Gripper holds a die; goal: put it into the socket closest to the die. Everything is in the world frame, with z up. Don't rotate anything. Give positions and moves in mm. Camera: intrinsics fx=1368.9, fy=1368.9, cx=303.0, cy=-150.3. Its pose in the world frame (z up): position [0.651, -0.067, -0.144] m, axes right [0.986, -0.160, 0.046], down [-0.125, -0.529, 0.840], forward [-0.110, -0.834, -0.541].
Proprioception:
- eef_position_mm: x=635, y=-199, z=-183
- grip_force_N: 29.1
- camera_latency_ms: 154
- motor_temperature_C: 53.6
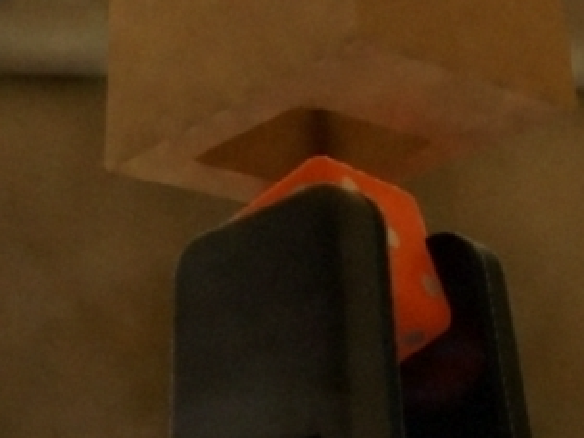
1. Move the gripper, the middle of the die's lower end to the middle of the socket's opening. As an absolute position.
x=636, y=-194, z=-187
